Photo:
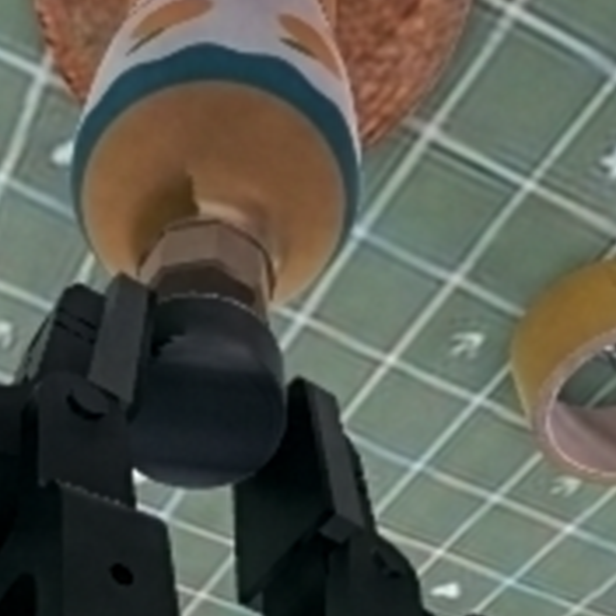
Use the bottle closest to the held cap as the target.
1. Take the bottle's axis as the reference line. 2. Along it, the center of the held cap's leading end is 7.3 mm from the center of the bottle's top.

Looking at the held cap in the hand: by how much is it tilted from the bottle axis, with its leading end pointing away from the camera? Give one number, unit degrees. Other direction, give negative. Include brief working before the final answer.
Leading end at [198, 364]
10 mm back along its center line: [195, 397]
If it were straight, that would be at [195, 400]
The difference has a component of 3.1 px towards the camera
At about 4.66 px/mm, that's 3.1 / 4.66 = 0.7 mm
Its back end leans asin(0.7 / 10) = 4° that way, so its leading end points away from the camera
Answer: 4
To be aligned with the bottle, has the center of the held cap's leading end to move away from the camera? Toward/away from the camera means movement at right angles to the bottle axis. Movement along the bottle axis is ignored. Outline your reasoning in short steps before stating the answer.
Leading end at [198, 364], bottle at [202, 317]
Gap along the axis ≈ 7.3 mm
Pushed straight on, it lands at [200, 339]
Its miss has a component of 21.8 px away from the camera
Scale that way ≈ 4.6 px/mm
Offset = 21.8 / 4.6 = 4.7 mm
Answer: No
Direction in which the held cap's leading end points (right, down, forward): [0.06, -0.59, 0.80]
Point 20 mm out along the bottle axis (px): [195, 388]
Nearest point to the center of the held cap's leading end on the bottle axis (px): [200, 342]
